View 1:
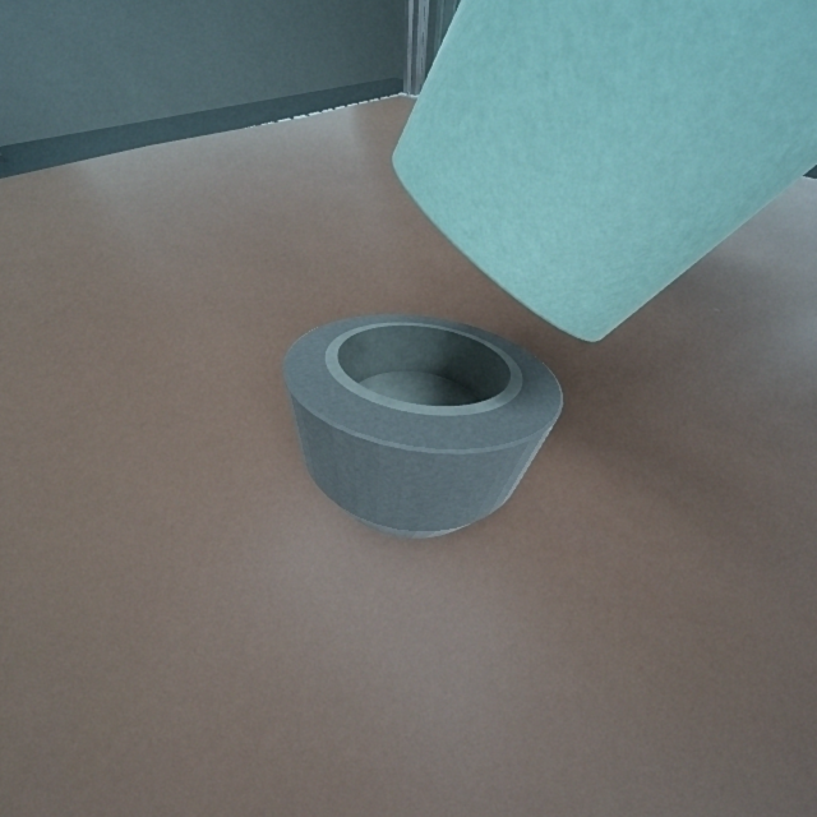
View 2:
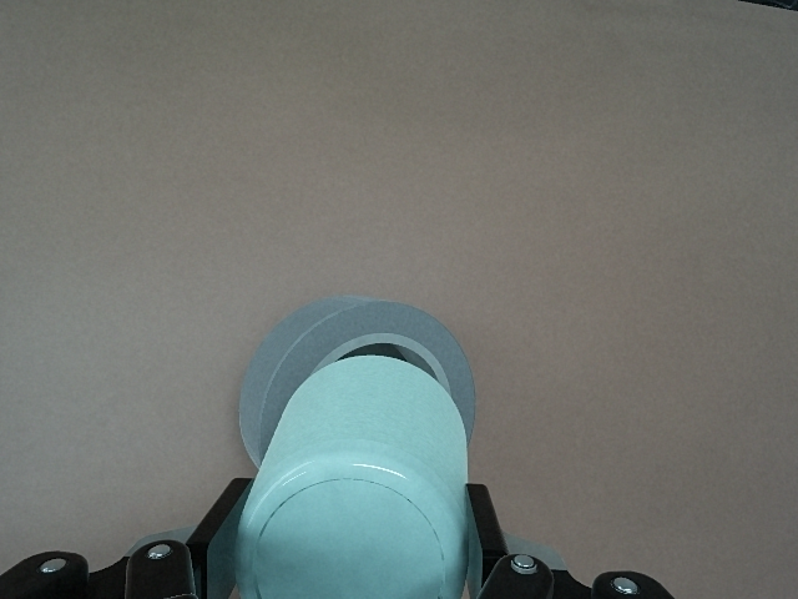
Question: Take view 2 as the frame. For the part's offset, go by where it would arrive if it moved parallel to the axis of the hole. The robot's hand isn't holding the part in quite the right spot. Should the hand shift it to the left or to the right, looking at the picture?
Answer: It should shift it to the right.

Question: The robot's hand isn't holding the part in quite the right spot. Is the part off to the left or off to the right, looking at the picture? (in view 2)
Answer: It's off to the left.

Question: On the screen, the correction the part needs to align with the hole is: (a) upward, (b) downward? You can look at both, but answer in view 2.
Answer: (b) downward

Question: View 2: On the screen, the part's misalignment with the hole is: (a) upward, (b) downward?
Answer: (a) upward

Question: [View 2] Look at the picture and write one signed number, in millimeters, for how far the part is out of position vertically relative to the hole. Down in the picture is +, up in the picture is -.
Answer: -4 mm

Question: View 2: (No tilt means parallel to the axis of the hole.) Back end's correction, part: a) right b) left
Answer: a

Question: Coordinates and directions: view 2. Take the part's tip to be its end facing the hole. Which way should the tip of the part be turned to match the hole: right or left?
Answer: Left

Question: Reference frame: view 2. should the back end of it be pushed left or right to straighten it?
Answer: right
